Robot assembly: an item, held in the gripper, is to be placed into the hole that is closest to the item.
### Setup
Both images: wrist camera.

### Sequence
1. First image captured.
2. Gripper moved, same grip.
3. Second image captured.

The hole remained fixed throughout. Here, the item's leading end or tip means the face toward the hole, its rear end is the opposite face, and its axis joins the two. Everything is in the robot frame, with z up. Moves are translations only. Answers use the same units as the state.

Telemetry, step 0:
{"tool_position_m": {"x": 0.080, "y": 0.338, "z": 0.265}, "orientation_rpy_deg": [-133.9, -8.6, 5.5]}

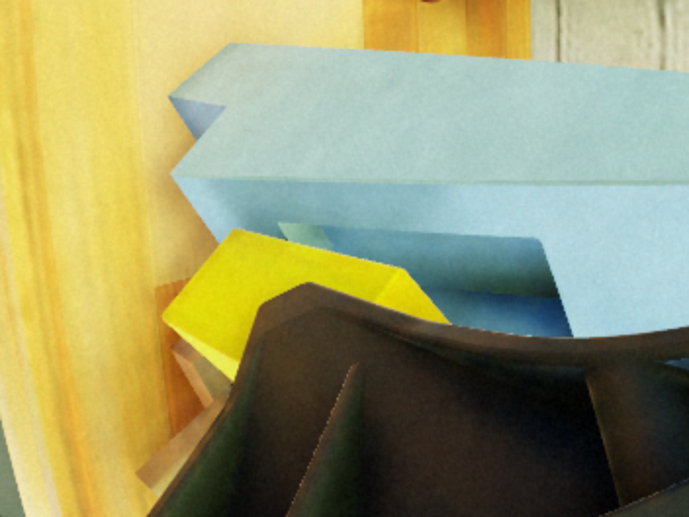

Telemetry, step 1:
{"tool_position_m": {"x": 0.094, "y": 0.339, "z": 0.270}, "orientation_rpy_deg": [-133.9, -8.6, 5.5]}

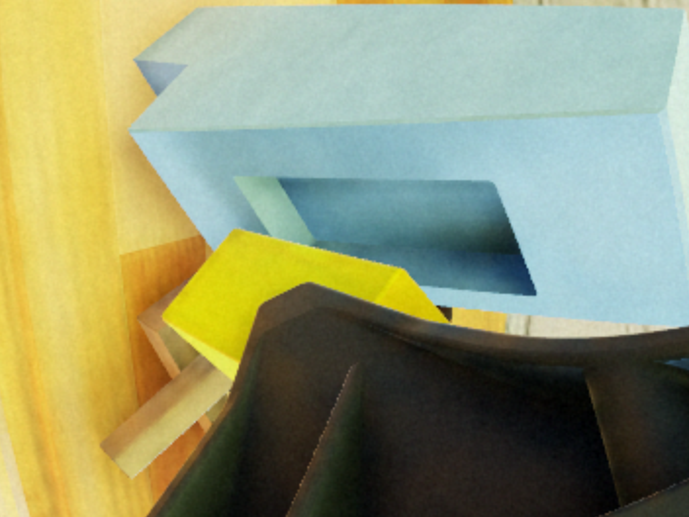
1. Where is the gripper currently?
{"x": 0.094, "y": 0.339, "z": 0.270}
